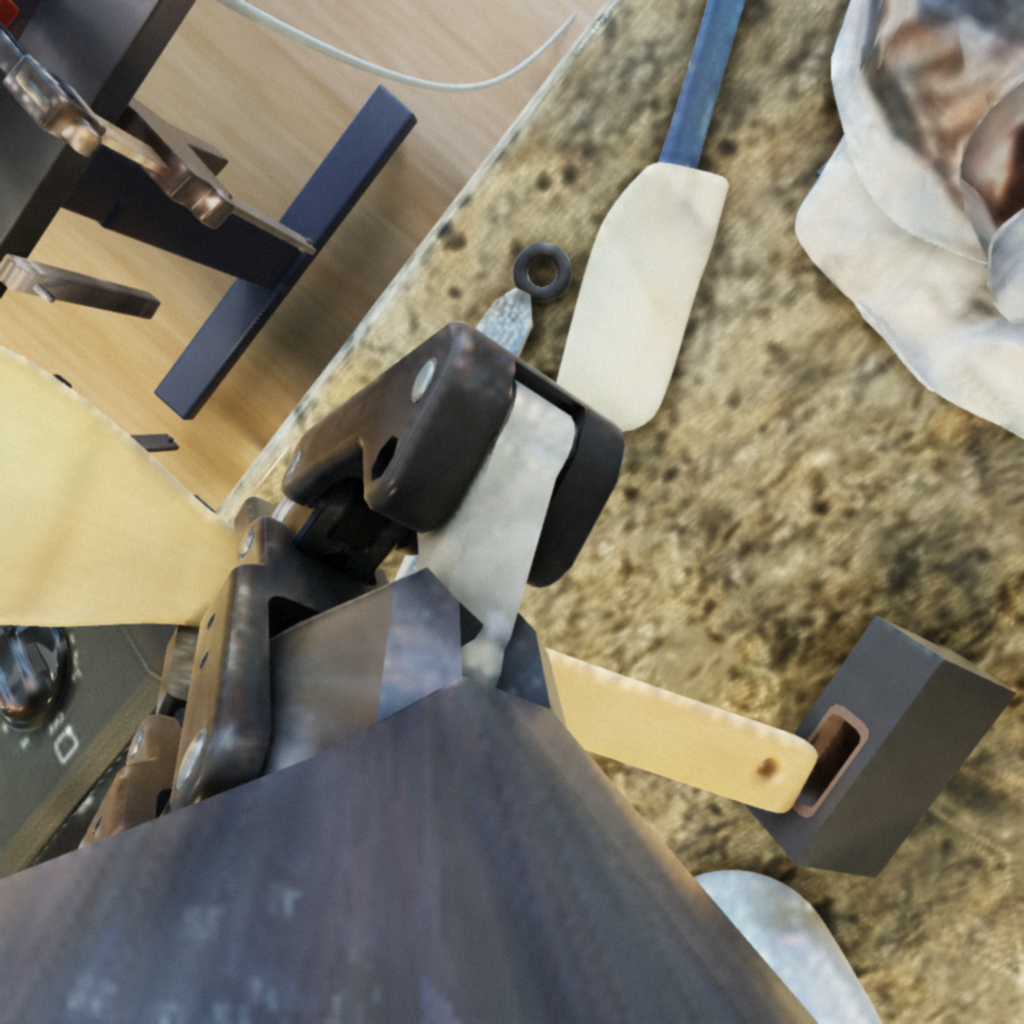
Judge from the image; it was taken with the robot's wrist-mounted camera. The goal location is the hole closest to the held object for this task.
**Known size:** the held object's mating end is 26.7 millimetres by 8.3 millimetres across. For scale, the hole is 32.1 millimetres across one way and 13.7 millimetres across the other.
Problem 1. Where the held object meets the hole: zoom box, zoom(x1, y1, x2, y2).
zoom(570, 604, 990, 1024)
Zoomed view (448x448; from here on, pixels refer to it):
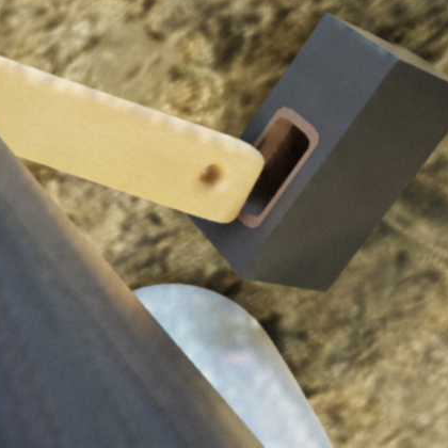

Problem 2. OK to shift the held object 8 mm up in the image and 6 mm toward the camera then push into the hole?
Not yet. Tilt the held object's tail end 3.0° down in the image and 5.8° toward the camera, pivoting on its leading end. Twist it 7.5° clockwise, as seen from its tail end. Then make that move, and guide it straight in.

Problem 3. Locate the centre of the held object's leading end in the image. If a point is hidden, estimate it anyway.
(243, 186)

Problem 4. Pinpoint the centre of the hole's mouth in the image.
(268, 166)

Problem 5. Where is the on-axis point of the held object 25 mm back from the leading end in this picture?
(188, 166)

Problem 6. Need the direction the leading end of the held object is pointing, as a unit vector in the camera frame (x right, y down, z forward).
[0.85, 0.38, 0.37]

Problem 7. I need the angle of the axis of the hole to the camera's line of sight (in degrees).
33.5°

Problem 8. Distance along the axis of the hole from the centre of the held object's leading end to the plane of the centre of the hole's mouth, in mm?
2 mm

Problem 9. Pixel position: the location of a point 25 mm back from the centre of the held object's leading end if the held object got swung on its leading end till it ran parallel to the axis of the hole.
(193, 173)

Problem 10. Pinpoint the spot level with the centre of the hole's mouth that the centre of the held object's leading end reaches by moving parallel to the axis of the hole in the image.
(248, 187)
